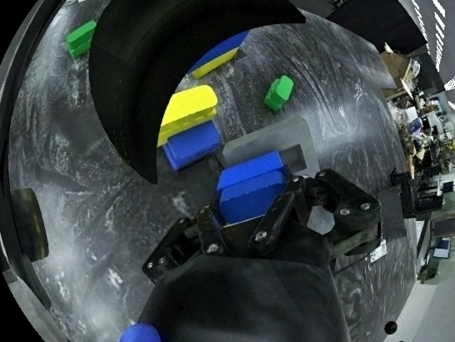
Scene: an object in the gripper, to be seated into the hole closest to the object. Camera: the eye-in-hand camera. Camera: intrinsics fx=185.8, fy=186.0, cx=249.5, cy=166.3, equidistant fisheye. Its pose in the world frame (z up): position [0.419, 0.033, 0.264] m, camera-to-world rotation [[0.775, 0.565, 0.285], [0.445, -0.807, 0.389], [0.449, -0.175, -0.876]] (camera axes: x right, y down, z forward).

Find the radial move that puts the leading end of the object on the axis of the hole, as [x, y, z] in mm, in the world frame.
[18.3, 14.3, 13.7]

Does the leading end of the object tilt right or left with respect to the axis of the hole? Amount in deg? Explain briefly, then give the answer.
Leading end at (254, 173)
50 mm back along its center line: (255, 199)
If it were straight, that would be at (256, 200)
The difference has a component of 0.8 px left
At about 1.17 px/mm, that's 0.8 / 1.17 = 0.7 mm
Its back end leans asin(0.7 / 50) = 1° that way, so its leading end points right
So: 1° right

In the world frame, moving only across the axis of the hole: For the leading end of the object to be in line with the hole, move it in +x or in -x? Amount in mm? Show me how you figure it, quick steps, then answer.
Move right ≈ 26.9 mm, along [0.62, 0.57, 0.55]
Move away from the camera ≈ 2.2 mm, along [0.79, -0.44, -0.43]
x: 26.9 × 0.62 + 2.2 × 0.79 = 18.4 mm
So: 18.4 mm +x

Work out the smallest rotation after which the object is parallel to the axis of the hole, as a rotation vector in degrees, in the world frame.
[0, 1, 1]

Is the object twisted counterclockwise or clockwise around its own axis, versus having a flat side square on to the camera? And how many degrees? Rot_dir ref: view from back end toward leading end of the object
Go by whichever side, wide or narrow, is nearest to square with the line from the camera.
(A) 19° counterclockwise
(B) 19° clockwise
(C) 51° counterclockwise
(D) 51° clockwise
A

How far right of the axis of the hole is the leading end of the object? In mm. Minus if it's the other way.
-26.9
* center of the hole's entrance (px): (277, 166)
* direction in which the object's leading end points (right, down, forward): [0.00, -0.43, 0.90]
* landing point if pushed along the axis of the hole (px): (253, 169)
